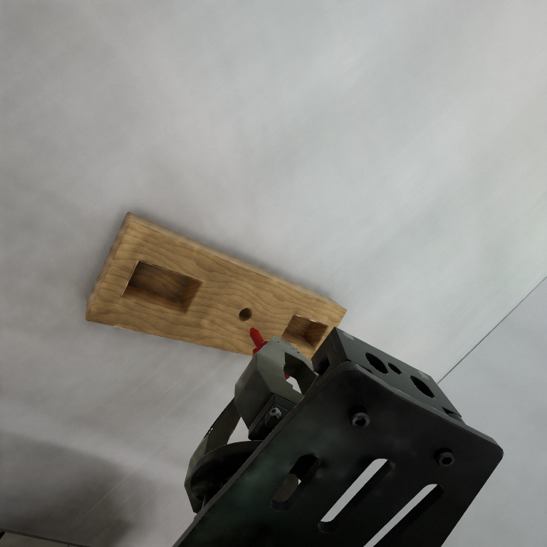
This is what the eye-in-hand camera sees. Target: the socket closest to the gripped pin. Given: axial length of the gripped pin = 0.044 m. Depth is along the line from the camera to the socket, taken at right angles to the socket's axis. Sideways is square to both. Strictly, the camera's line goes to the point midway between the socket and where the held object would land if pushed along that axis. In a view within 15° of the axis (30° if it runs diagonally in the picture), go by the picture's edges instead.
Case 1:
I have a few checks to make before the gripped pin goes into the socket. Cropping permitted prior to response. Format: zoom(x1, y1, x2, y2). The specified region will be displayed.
zoom(170, 270, 270, 370)
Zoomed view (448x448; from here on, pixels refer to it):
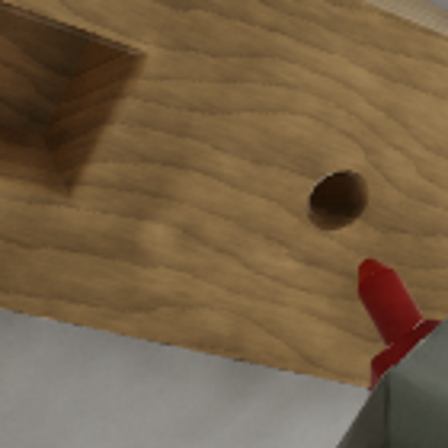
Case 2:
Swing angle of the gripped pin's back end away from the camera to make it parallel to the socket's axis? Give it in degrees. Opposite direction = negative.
-7
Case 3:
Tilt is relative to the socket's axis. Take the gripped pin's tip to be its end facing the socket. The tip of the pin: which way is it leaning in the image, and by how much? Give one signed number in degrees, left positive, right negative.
-6°
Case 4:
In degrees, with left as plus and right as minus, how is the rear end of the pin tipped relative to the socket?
+6°
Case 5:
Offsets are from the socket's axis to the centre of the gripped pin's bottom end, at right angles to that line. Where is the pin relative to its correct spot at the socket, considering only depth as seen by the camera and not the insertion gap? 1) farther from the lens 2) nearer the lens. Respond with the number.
1
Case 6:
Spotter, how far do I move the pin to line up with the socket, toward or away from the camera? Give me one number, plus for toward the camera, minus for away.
+3.5 mm
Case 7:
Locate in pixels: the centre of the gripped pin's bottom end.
(367, 265)
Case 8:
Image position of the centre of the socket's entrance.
(337, 200)
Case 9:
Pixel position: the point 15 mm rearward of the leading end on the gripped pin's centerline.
(404, 330)
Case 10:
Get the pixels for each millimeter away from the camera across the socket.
4.9
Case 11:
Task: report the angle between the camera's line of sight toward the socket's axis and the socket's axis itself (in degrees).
37 deg
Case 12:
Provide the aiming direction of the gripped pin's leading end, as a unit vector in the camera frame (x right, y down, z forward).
[-0.42, -0.50, 0.76]
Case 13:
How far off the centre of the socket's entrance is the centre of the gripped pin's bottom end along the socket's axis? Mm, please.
13.1 mm
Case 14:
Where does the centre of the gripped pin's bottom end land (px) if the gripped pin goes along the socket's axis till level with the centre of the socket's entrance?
(335, 224)
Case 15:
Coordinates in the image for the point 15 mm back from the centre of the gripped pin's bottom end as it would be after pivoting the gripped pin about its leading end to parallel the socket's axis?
(407, 317)
